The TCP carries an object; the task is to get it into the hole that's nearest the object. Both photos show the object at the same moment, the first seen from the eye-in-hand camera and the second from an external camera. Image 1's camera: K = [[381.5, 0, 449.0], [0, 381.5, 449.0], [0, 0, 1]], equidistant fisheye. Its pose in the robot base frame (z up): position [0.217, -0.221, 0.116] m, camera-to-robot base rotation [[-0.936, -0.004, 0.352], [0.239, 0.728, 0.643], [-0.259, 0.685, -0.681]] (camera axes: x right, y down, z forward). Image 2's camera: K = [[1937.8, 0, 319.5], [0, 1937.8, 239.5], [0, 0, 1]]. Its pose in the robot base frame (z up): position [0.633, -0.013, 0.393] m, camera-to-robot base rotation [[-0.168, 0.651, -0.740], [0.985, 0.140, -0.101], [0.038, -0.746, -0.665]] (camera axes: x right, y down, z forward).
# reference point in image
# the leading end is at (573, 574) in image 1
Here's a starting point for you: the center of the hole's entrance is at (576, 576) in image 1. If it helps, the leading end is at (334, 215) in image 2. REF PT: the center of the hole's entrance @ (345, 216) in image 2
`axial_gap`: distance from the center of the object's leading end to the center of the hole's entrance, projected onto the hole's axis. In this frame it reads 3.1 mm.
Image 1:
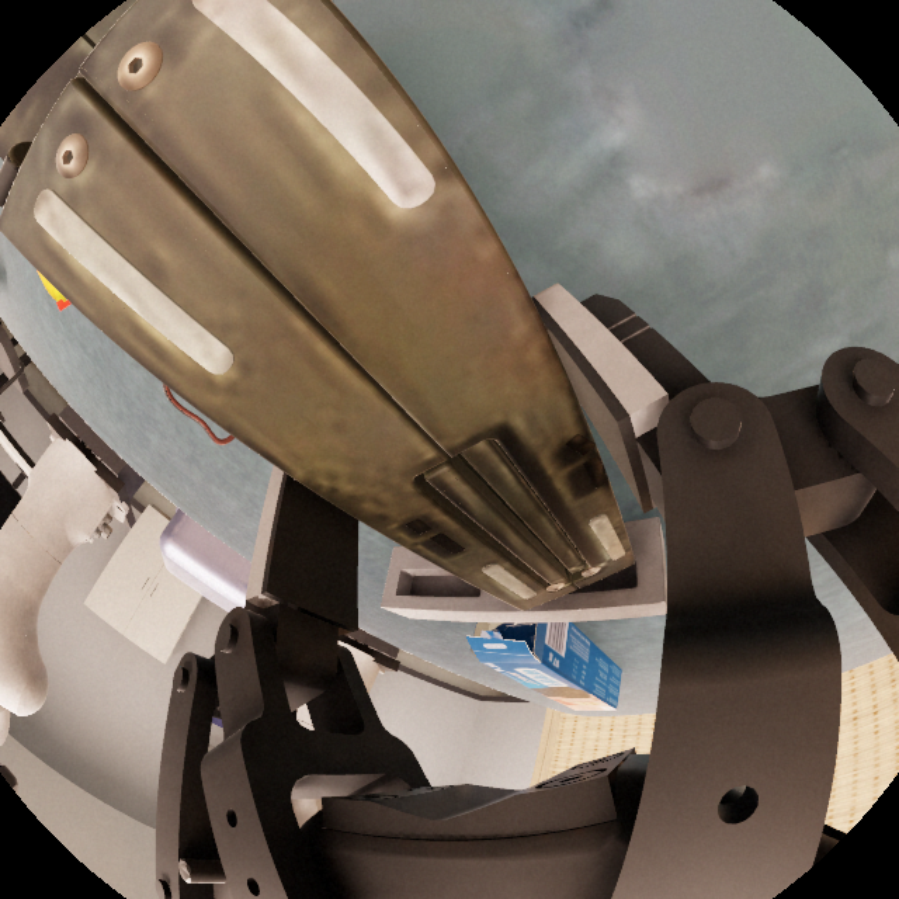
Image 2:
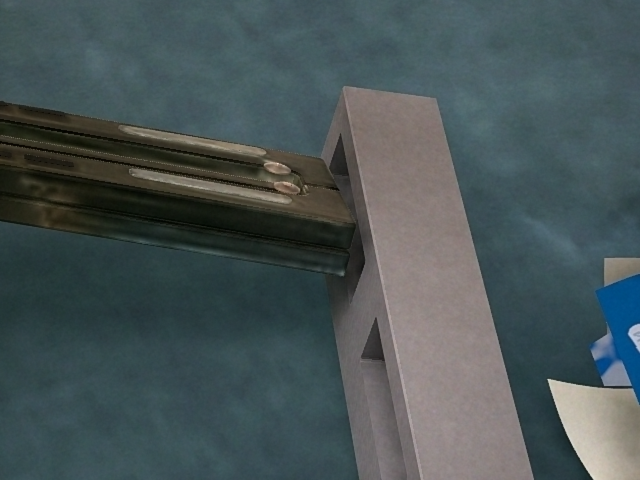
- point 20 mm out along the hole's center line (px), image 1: (563, 563)
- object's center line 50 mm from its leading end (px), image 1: (539, 537)
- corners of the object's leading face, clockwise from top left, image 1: (514, 582), (623, 533), (636, 563), (522, 612)
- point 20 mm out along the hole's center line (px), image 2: (277, 208)
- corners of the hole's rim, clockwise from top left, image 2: (340, 131), (365, 261), (350, 305), (326, 174)
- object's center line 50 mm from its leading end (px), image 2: (162, 186)
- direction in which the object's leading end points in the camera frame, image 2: [0.96, 0.16, 0.23]
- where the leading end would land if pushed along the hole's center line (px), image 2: (345, 216)
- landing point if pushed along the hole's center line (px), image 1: (575, 576)
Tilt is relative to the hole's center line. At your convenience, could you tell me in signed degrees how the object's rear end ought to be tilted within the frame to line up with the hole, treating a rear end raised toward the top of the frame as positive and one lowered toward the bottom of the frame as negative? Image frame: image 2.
-3°
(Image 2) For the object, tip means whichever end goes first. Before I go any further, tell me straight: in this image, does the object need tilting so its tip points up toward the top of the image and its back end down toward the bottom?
Yes
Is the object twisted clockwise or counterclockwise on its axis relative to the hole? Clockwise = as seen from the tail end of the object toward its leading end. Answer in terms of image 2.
counterclockwise
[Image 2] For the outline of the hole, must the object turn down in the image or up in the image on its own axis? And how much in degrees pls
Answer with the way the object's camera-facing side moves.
down, 20°
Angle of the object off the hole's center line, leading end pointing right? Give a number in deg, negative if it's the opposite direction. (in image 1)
-2
